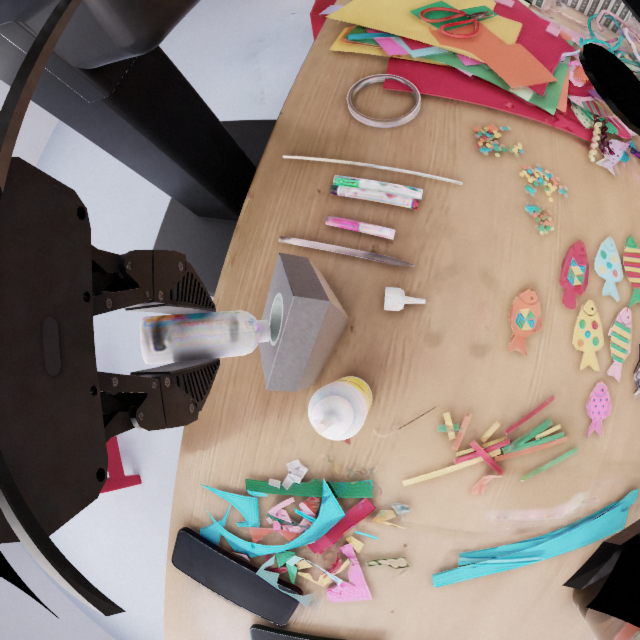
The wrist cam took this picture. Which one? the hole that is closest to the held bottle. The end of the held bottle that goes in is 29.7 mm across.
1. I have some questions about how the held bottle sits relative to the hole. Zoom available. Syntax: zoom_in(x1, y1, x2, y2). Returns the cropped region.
zoom_in(130, 260, 320, 450)
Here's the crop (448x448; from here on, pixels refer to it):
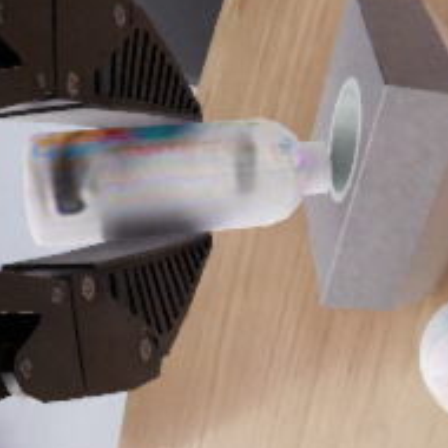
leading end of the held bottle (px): (322,166)
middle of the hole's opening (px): (343,139)
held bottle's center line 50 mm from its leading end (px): (156,180)
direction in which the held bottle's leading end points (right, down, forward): [0.88, -0.07, 0.47]
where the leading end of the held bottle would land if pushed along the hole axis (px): (341,168)
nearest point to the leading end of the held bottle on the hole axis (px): (325,137)
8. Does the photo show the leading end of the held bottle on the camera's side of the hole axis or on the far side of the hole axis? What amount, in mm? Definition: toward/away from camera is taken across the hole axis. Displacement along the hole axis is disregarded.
Hard to tell from this view: probably between 8.0 mm to the camera's side and 5.0 mm to the far side. A closer look or another angle would help.
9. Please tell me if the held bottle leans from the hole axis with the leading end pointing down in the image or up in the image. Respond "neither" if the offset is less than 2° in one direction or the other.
up
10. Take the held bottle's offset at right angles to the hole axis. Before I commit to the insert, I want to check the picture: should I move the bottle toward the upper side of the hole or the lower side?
Move it toward the upper side in the picture.
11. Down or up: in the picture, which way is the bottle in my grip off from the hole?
down
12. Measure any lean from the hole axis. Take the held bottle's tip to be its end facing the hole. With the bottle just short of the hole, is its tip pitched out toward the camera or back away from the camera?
Back away from the camera
